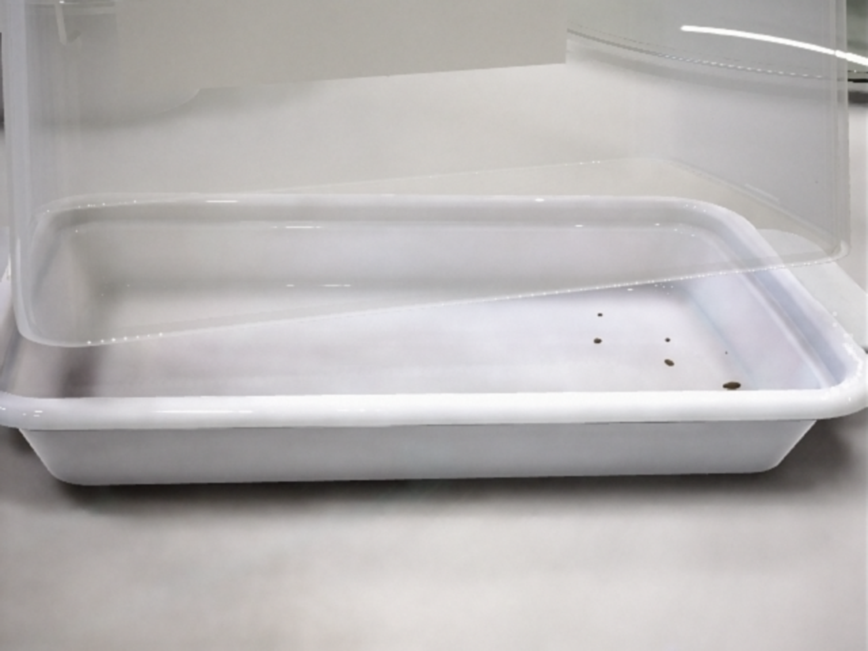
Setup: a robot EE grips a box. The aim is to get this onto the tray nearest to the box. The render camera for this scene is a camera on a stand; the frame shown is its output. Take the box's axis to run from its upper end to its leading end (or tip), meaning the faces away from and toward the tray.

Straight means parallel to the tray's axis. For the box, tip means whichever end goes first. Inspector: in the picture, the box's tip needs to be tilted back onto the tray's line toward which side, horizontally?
Left
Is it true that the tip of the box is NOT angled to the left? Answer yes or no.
yes
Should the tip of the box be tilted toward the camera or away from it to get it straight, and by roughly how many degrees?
Away from the camera, 6°
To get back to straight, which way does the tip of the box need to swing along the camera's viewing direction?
Away from the camera
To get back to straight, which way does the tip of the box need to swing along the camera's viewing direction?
Away from the camera
